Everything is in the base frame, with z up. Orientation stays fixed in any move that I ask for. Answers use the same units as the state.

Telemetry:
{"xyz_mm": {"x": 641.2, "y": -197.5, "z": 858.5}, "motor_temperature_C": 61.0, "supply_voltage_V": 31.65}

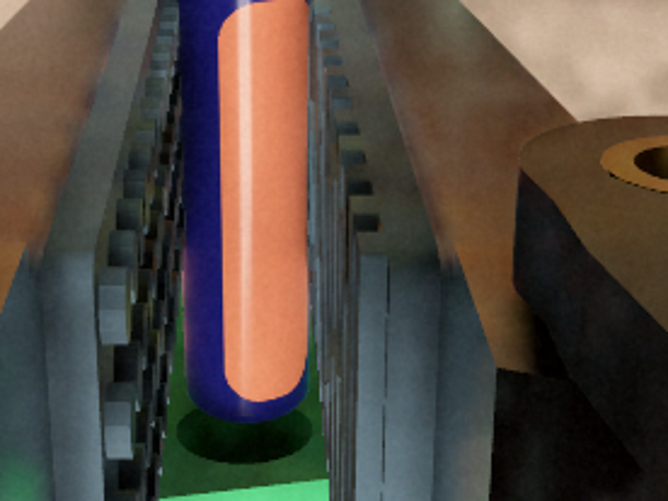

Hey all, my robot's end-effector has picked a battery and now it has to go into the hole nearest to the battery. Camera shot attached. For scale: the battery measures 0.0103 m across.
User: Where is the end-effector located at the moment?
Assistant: {"x": 641.2, "y": -197.5, "z": 858.5}
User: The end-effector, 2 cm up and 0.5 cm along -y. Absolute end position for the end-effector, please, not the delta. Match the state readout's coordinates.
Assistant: {"x": 641.2, "y": -202.5, "z": 878.5}
